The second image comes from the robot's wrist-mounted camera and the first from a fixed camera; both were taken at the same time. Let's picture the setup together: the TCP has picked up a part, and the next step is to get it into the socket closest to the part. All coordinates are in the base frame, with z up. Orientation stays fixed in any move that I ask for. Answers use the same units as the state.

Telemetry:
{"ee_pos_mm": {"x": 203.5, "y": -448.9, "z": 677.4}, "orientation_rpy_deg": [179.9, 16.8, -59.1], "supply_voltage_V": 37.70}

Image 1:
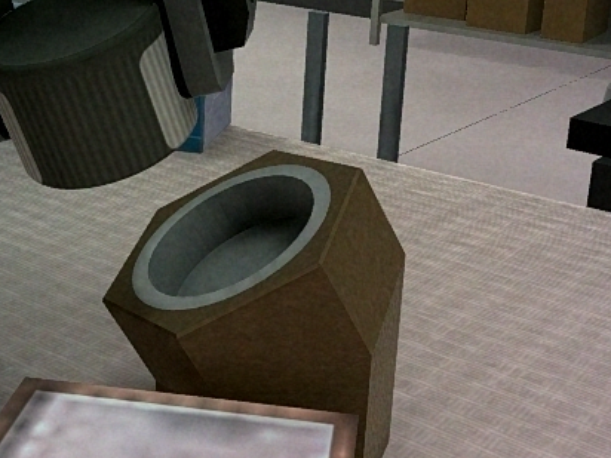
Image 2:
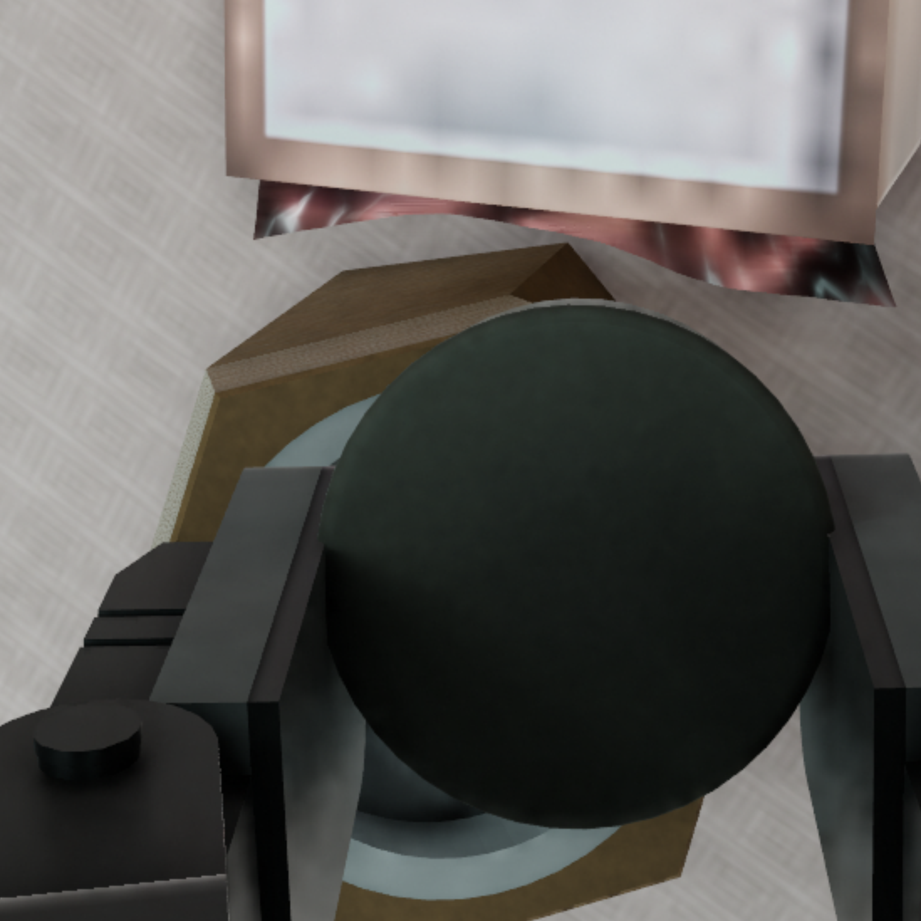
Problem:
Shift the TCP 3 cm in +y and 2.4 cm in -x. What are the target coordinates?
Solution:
{"x": 179.5, "y": -418.9, "z": 677.4}
